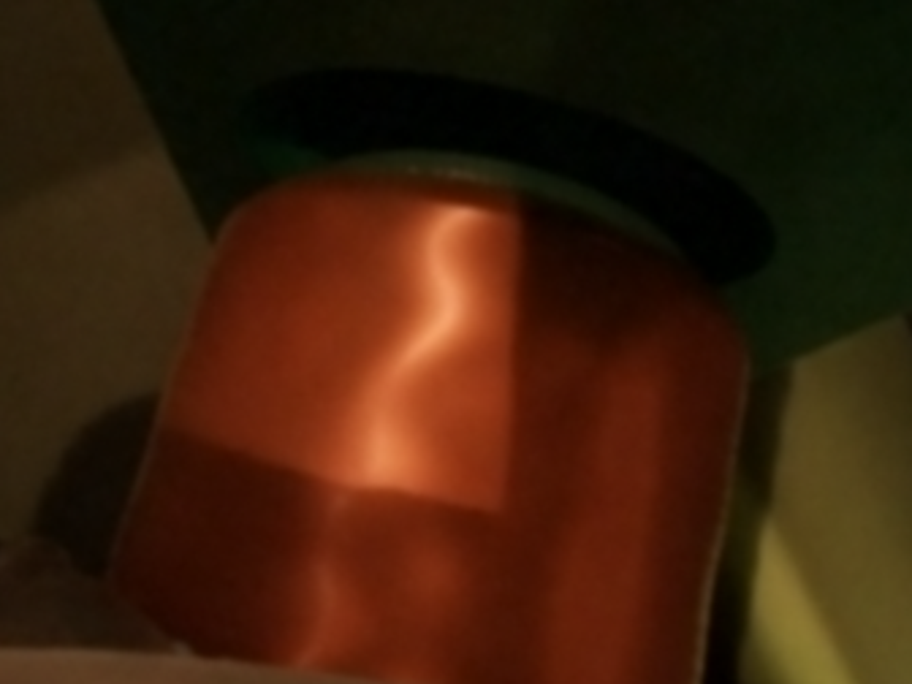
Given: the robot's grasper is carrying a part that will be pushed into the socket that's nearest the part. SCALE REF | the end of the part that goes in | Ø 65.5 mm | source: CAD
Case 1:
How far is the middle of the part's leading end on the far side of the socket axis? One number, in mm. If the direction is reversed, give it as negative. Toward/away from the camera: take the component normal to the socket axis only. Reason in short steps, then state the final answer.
Leading end at (492, 241), socket at (497, 200)
Gap along the axis ≈ 4.4 mm
Pushed straight in, it lands at (501, 209)
Its miss has a component of 7.5 px further from the camera
Scale that way ≈ 2.54 px/mm
Offset = 7.5 / 2.54 = 3.0 mm
Answer: 3.0
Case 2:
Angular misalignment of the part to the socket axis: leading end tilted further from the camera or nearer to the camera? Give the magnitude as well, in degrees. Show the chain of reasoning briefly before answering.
If it were straight, the part would be seen about 73° from end-on
It's seen about 68° from end-on
Its tail end leans 73 - 68 = 5° nearer to the camera, so its leading end points further from the camera
Answer: further, 5°
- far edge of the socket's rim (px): (479, 268)
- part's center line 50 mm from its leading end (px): (393, 647)
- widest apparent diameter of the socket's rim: 556 px
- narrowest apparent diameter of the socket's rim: 182 px
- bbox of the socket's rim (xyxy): [237, 68, 776, 292]
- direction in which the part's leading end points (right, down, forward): [0.25, -0.92, 0.31]
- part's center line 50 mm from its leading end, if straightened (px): (388, 645)
